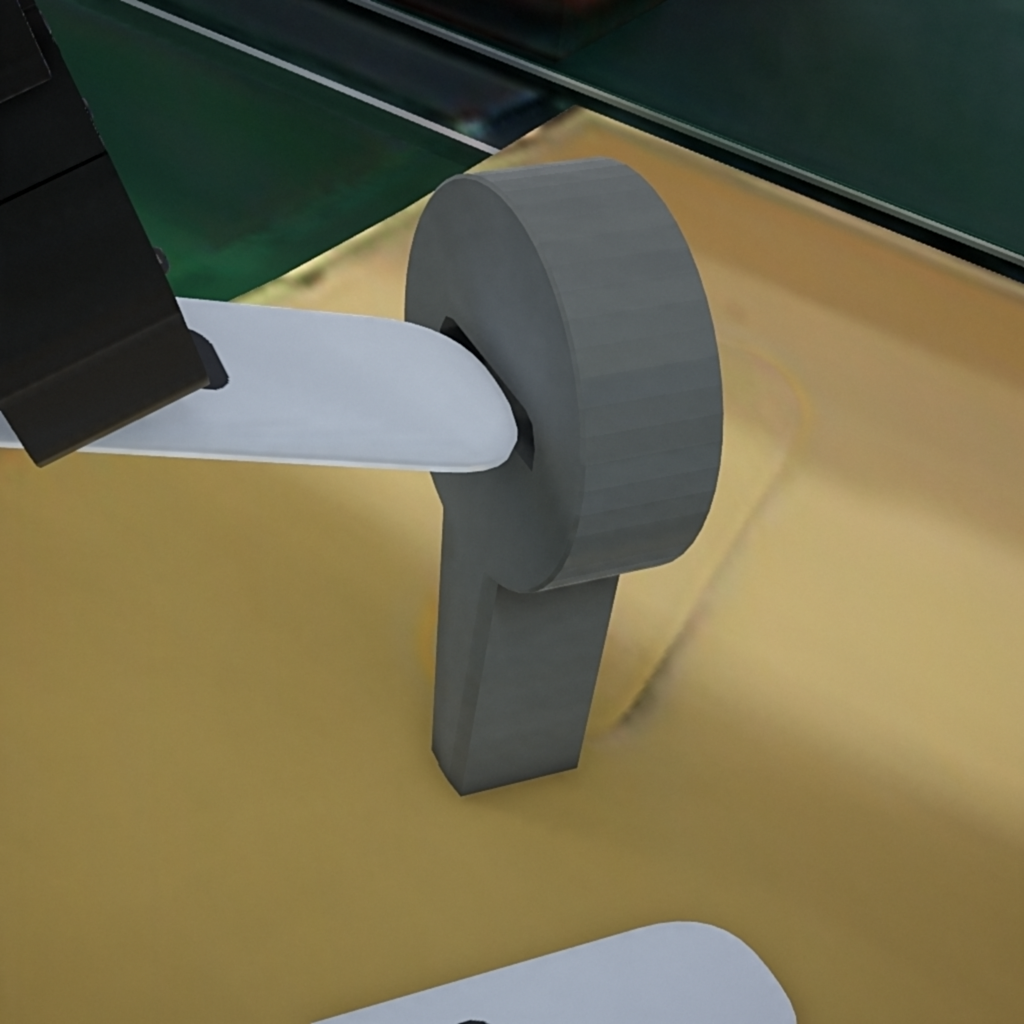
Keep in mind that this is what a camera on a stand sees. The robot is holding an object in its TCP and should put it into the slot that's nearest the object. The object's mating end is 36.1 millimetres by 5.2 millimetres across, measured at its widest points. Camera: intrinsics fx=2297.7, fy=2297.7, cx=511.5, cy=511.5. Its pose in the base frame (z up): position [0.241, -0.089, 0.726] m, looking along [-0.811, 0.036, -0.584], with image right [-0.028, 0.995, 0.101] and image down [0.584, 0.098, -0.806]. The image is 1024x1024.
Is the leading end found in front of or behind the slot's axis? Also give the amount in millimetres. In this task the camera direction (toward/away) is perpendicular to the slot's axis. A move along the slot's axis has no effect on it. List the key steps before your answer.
Leading end at [500, 396], slot at [485, 386]
Gap along the axis ≈ 1.4 mm
Pushed straight in, it lands at [507, 395]
Its miss has a component of 20.2 px toward the viewer
Scale that way ≈ 2.28 px/mm
Offset = 20.2 / 2.28 = 8.9 mm
Answer: in front, 8.9 mm

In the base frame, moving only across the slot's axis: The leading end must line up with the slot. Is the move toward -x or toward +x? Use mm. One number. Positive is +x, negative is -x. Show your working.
Move toward the bottom of the picture ≈ -2.3 mm, along [0.53, 0.26, -0.81]
Move away from the viewer ≈ 8.9 mm, along [-0.72, -0.36, -0.59]
x: -2.3 × 0.53 + 8.9 × -0.72 = -7.6 mm
Answer: -7.6

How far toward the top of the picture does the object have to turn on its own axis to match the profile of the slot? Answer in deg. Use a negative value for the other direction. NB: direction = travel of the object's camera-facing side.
6

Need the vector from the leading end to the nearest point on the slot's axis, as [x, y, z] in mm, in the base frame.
[-7.6, -3.8, -3.4]

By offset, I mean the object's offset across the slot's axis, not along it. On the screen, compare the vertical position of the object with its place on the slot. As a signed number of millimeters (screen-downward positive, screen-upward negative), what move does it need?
-2.3 mm

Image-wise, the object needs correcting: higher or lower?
Higher

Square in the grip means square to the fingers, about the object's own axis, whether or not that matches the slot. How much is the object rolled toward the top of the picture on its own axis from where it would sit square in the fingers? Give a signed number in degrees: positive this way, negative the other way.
-1

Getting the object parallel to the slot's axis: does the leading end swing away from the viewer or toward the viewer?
toward

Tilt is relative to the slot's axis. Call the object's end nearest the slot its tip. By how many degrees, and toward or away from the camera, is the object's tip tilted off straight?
10 degrees, away from the camera.

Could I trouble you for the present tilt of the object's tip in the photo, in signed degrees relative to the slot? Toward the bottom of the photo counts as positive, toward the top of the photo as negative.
+12°

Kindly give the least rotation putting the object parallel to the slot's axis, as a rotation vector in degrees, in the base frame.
[14, 7, -1]
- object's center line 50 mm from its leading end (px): [239, 376]
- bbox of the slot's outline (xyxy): [439, 317, 534, 468]
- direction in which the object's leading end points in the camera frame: [0.84, 0.04, 0.54]
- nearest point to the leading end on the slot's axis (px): [478, 387]
